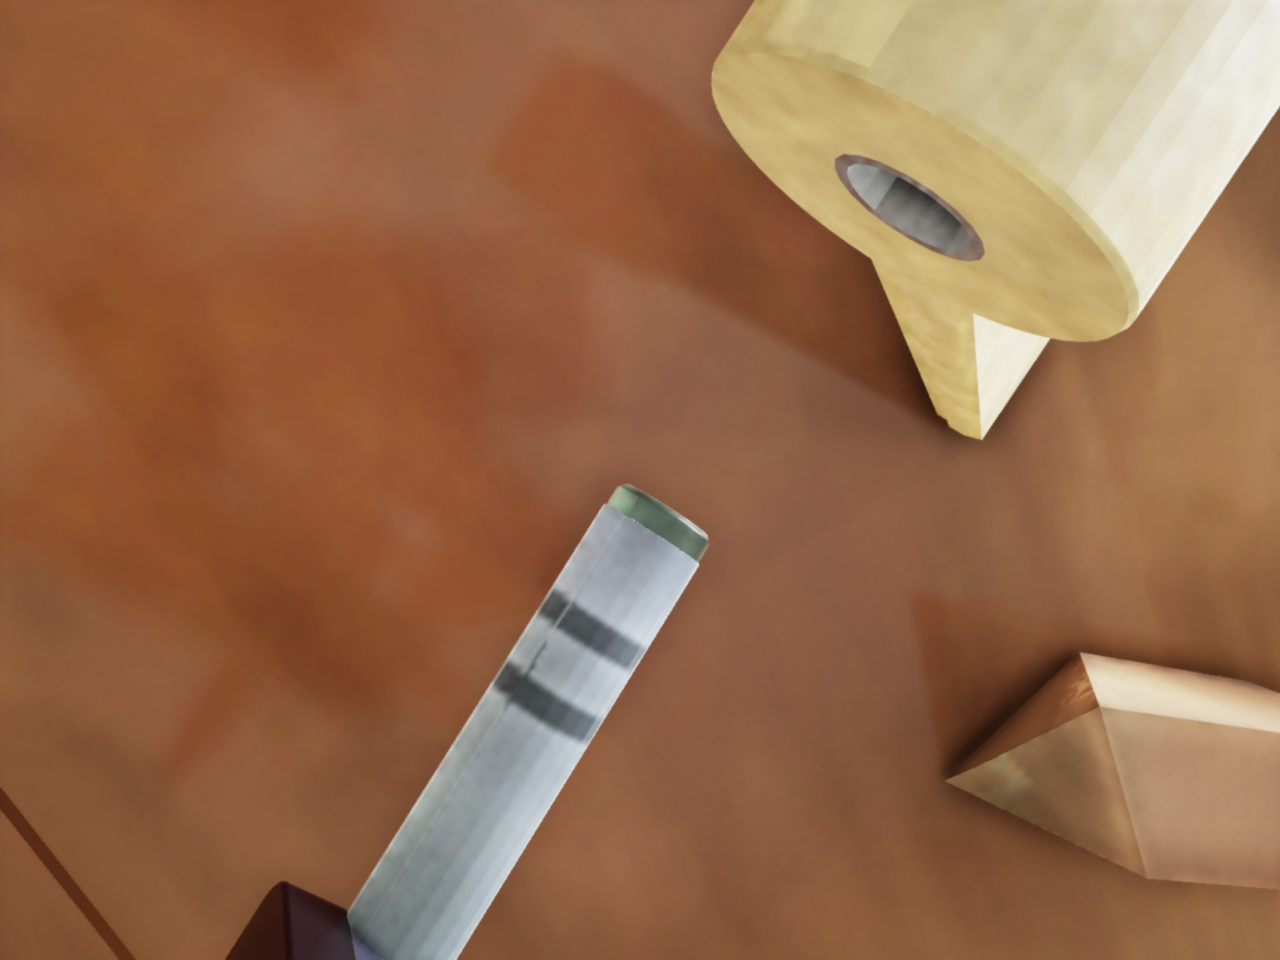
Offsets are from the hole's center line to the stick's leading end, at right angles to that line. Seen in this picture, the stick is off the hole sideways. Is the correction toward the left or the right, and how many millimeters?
Toward the right, 2 mm

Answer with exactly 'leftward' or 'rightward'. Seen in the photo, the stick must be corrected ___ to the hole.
rightward

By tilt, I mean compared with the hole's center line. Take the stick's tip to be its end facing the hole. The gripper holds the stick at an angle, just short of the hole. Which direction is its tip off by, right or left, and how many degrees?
Left, 2 degrees

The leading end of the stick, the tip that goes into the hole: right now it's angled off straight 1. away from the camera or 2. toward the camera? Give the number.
1

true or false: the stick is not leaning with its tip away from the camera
false

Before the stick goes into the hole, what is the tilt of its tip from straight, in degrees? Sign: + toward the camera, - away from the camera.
-7°
